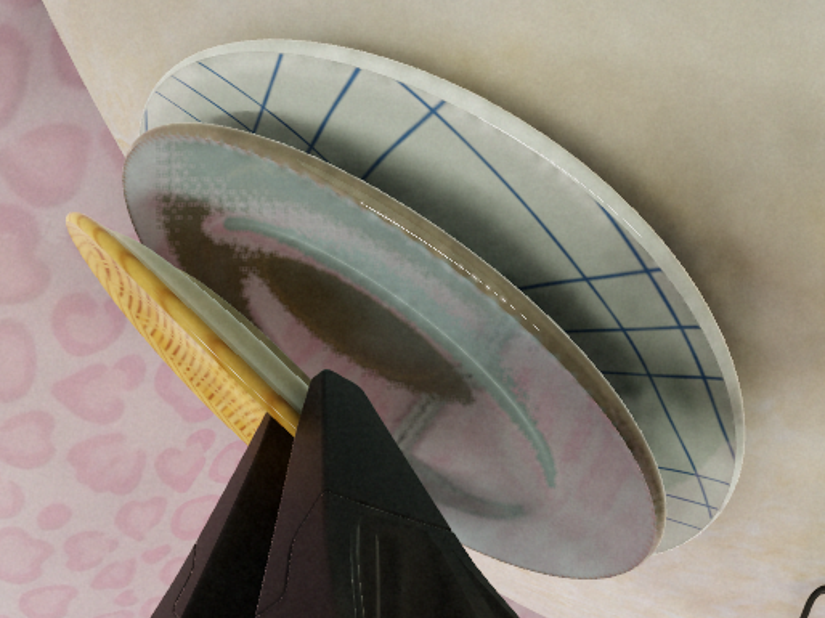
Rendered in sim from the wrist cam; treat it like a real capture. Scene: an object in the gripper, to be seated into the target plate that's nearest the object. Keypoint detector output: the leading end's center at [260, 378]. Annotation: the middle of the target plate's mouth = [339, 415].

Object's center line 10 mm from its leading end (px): [242, 396]
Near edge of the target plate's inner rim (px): [506, 323]
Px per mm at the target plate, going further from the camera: 0.7
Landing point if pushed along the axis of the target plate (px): [272, 365]

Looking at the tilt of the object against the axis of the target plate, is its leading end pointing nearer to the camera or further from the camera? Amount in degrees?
Nearer, 0.1°

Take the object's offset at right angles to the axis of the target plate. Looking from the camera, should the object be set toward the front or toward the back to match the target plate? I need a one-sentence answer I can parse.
It should be set toward the front.

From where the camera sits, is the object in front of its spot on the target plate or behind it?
behind
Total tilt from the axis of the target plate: 0.4°
